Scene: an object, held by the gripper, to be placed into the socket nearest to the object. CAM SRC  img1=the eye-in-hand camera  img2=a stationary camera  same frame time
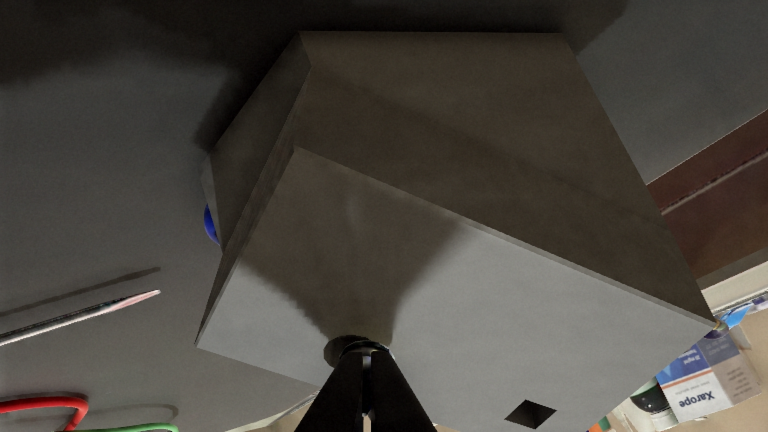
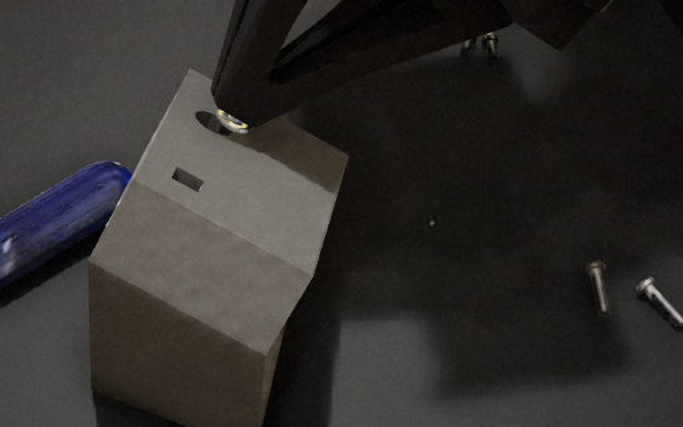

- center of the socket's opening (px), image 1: x=352, y=354
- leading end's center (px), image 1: x=367, y=354
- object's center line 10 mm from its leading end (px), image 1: x=364, y=400
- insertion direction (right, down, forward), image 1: [0.02, -0.63, 0.78]
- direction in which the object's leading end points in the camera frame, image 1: [0.02, -0.62, 0.78]
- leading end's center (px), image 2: x=230, y=125
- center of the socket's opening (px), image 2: x=213, y=123
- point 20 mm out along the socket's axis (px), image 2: x=248, y=61
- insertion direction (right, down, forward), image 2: [-0.47, 0.79, 0.39]
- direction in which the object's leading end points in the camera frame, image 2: [-0.47, 0.79, 0.39]
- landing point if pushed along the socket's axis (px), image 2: x=226, y=132
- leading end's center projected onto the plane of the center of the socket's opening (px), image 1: x=367, y=343
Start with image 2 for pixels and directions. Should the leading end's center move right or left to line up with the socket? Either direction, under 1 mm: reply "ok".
left
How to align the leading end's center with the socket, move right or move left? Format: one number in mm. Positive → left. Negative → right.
+4.2
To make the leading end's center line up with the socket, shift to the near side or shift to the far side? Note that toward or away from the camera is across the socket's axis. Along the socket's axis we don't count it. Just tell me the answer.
far side
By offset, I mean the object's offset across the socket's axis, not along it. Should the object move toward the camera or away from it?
away
